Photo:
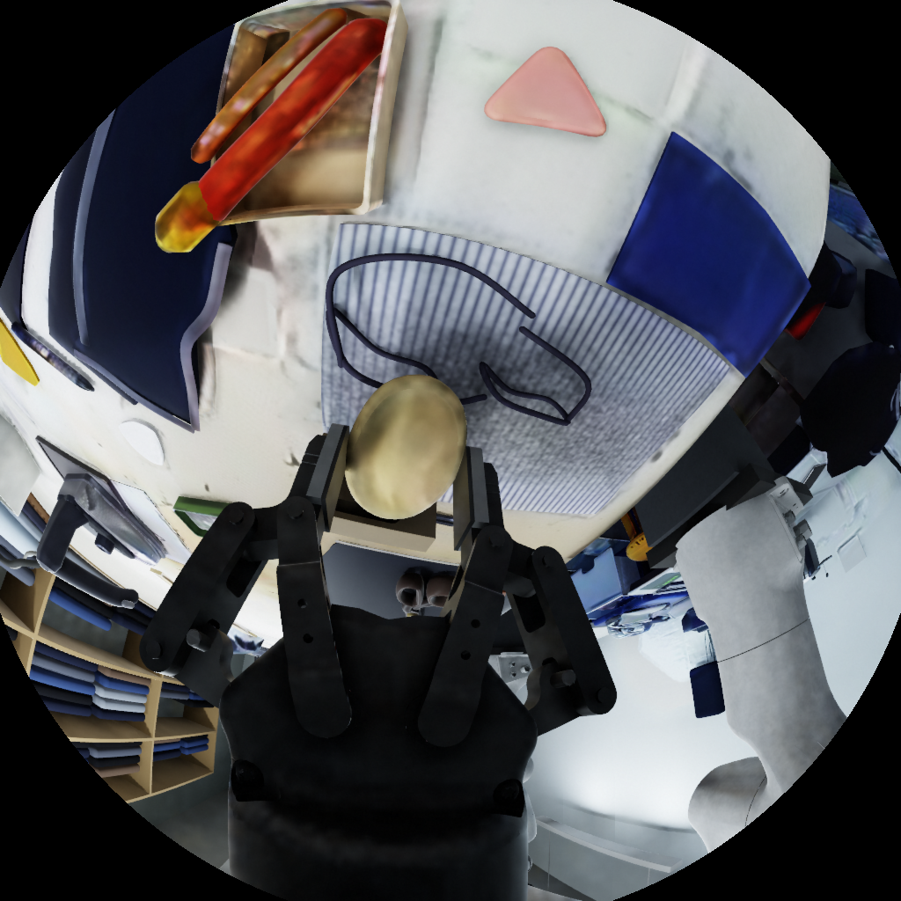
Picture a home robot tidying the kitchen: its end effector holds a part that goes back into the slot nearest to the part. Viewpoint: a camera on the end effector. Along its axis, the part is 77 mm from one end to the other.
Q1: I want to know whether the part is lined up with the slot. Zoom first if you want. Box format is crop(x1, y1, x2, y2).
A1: crop(230, 290, 550, 610)
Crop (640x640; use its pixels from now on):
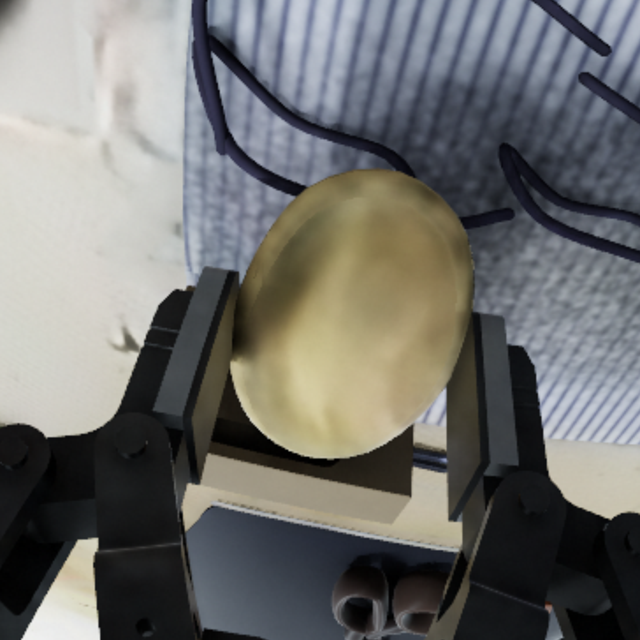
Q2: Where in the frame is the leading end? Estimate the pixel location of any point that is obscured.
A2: [307, 452]
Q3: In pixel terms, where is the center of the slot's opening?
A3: [268, 442]
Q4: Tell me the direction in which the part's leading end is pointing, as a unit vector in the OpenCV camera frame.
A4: [-0.34, 0.74, 0.58]
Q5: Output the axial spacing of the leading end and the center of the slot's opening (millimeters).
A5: 10.2 mm
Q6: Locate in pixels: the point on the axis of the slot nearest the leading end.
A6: [274, 421]
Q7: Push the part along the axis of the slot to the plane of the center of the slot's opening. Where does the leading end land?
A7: [299, 471]
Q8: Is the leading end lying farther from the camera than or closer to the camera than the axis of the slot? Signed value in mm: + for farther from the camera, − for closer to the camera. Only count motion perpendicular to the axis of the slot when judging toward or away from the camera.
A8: -5.3
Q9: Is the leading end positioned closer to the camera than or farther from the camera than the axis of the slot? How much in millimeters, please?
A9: Closer, 5.3 mm
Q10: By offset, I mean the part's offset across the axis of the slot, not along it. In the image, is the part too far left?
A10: No
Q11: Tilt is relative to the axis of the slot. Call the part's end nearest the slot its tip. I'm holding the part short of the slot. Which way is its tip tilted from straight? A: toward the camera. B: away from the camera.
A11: A
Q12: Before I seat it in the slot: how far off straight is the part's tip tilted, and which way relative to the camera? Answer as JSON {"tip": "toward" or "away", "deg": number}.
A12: {"tip": "toward", "deg": 8.5}
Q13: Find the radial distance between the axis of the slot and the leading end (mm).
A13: 11.3 mm
